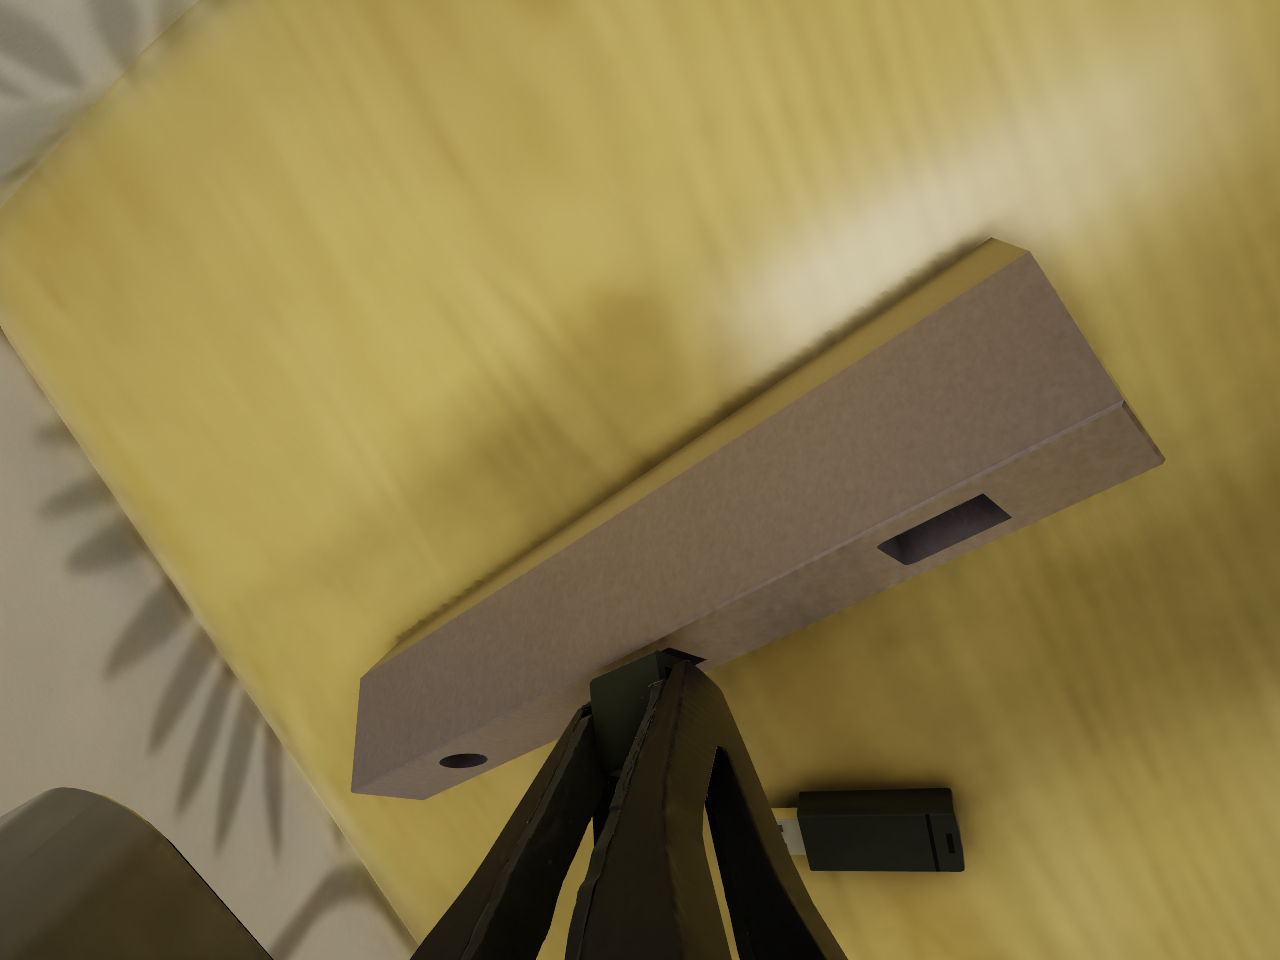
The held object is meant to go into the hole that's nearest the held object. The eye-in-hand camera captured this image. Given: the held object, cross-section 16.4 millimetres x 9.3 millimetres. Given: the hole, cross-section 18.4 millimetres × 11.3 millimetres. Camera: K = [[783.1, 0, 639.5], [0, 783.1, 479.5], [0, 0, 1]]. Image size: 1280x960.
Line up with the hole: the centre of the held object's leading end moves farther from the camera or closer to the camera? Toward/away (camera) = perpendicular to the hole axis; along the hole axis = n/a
farther
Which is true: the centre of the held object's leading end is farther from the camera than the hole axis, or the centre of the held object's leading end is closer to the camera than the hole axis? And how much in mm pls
closer, 9.8 mm
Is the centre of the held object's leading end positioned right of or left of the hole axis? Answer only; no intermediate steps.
left
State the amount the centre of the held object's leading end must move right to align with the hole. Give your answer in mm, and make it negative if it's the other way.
3.5
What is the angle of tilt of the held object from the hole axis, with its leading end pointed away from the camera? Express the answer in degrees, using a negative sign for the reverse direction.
-1
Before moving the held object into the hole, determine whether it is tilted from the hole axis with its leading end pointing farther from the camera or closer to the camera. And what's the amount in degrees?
closer, 1°
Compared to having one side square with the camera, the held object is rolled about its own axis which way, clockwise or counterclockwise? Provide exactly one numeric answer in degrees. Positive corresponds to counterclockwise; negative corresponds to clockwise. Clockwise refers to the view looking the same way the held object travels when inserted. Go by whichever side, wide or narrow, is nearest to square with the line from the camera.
35
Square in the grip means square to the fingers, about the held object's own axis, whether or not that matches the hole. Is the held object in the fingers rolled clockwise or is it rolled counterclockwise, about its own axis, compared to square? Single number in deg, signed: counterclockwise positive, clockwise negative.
1
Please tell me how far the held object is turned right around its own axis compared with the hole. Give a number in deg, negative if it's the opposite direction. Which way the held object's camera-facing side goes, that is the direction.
5
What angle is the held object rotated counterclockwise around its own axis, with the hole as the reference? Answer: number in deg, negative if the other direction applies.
-5
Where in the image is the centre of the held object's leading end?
(635, 669)
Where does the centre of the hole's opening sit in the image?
(653, 670)
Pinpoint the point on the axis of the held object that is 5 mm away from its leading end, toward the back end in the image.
(639, 696)
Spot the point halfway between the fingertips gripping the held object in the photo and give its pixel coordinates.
(648, 704)
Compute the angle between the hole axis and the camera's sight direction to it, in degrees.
69°
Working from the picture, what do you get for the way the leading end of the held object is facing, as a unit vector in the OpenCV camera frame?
[-0.15, -0.81, 0.56]
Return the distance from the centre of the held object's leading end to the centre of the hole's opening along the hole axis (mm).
3.3 mm
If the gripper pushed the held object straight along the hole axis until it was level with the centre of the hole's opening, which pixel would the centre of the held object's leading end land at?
(633, 653)
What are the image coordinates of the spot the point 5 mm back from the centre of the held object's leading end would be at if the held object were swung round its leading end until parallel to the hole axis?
(638, 695)
